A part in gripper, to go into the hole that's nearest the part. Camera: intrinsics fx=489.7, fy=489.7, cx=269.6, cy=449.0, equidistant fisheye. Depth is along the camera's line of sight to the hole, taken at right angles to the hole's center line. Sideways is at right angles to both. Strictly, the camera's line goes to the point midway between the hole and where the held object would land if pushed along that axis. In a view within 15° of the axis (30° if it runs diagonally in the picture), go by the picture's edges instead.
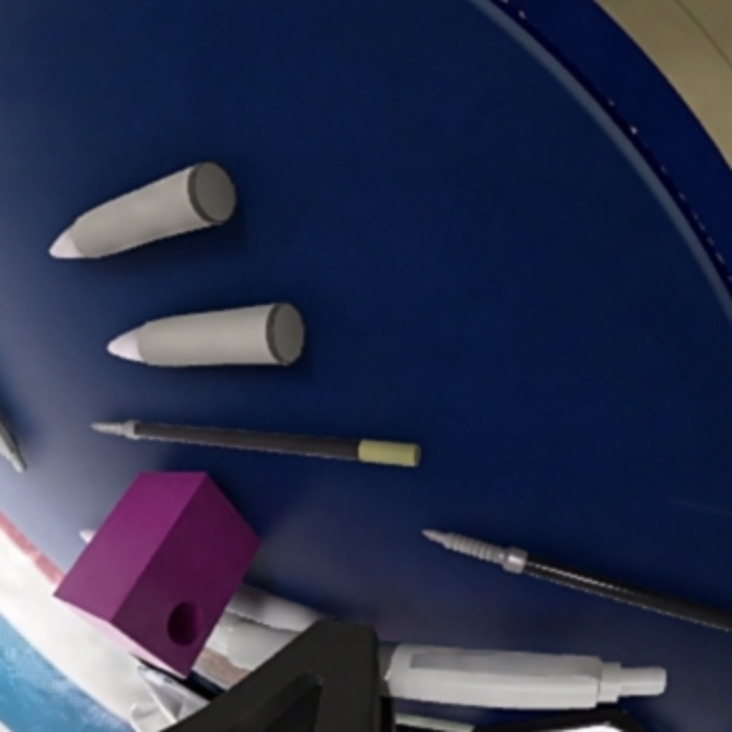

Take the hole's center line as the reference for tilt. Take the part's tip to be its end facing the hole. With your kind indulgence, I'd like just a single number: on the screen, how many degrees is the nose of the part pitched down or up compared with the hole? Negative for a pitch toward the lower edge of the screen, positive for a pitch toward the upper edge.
-4°
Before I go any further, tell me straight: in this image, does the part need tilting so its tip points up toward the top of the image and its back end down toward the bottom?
Yes
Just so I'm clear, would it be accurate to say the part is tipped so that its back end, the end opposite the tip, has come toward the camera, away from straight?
No
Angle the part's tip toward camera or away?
away
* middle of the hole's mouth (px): [185, 623]
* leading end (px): [241, 644]
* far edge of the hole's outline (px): [201, 629]
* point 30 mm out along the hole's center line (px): [269, 649]
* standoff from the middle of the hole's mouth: 19.6 mm
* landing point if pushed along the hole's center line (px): [189, 628]
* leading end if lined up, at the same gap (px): [237, 640]
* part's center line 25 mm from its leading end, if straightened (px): [324, 667]
